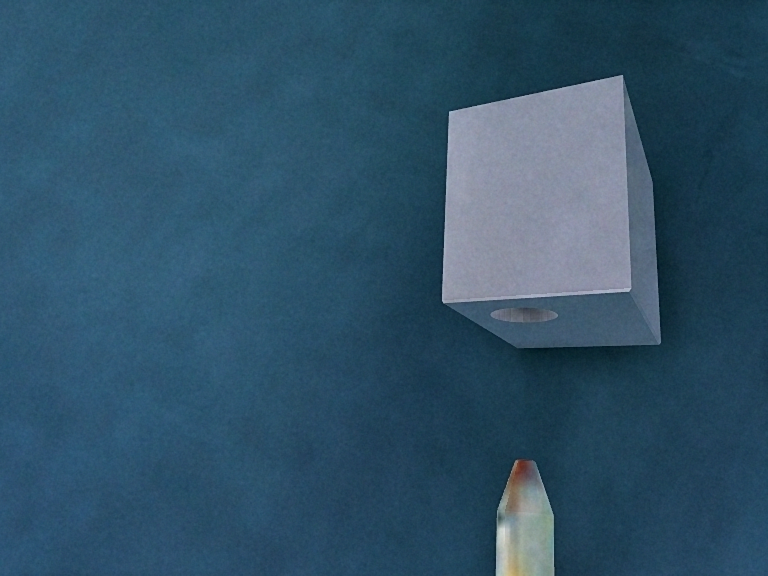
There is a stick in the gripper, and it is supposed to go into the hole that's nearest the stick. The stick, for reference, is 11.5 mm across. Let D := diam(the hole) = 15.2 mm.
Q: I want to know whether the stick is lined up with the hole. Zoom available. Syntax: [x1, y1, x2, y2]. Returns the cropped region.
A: [300, 136, 740, 576]
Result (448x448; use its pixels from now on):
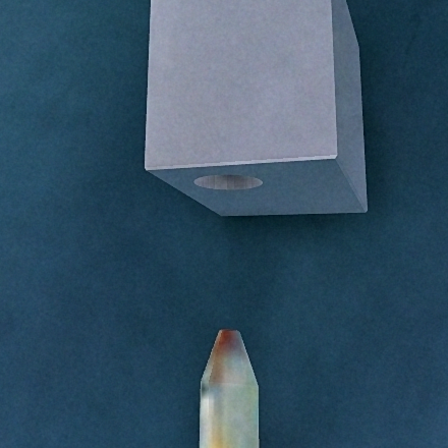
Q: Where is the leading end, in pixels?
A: [229, 330]
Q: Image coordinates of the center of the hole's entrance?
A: [227, 182]
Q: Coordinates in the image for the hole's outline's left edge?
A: [193, 182]
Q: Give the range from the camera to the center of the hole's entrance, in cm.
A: 15.1 cm
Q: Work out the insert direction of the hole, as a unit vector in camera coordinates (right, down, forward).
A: [0.06, -0.96, 0.26]
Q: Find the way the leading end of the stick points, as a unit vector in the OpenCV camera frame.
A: [0.08, -0.94, 0.34]
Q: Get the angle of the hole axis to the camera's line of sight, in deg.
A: 77 deg
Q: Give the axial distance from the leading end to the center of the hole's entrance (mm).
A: 32.3 mm
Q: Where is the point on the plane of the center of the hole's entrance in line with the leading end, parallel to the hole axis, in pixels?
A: [229, 180]
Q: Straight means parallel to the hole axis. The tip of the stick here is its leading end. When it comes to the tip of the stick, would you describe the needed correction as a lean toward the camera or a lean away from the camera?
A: Toward
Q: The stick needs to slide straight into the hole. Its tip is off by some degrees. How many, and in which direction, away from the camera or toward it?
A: 5 degrees, away from the camera.
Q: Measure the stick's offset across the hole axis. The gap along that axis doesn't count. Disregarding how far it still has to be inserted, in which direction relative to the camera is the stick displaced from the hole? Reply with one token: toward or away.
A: toward
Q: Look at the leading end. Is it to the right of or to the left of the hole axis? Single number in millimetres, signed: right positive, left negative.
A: 0.5
